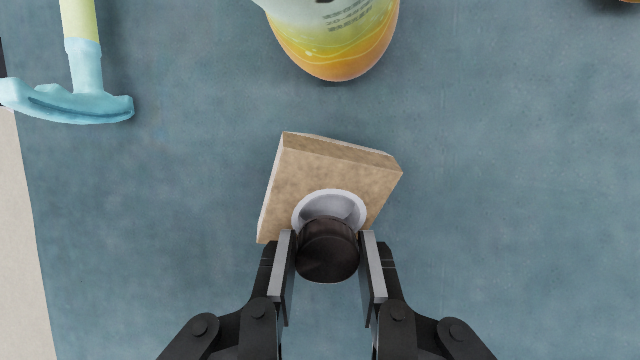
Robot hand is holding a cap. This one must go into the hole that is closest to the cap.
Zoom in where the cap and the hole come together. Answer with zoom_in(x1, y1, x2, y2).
zoom_in(250, 170, 370, 290)
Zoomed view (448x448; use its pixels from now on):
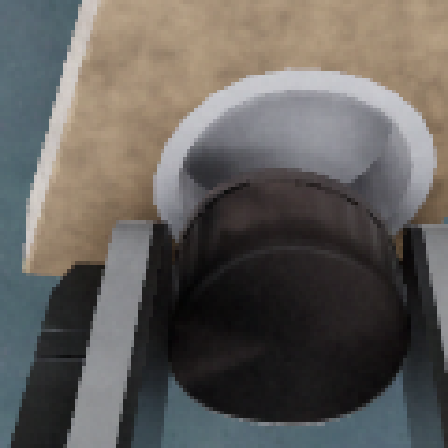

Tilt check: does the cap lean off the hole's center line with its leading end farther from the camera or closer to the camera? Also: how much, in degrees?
15 deg farther

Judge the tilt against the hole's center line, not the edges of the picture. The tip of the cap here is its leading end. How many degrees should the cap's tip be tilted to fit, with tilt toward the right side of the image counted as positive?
-5°

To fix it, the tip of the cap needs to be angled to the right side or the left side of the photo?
It needs to be angled to the left side.

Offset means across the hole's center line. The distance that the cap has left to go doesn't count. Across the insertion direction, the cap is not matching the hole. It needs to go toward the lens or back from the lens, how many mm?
Toward the lens, 10.3 mm.

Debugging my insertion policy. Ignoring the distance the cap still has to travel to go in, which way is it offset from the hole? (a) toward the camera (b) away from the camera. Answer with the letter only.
b

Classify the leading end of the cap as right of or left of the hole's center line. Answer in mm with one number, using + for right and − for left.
-3.6

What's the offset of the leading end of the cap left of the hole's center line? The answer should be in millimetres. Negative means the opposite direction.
3.6

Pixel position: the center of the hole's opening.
x=293, y=181

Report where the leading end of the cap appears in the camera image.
x=283, y=263

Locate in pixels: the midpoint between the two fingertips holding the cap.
x=287, y=305

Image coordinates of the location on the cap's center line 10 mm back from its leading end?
x=284, y=309

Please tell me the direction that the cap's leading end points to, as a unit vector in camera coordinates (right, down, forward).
[0.00, -0.39, 0.92]

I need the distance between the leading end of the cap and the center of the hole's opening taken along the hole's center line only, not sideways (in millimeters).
4.9

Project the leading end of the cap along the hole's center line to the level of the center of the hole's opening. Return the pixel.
x=278, y=236

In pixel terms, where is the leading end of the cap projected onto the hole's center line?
x=299, y=208

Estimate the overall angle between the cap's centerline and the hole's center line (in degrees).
16
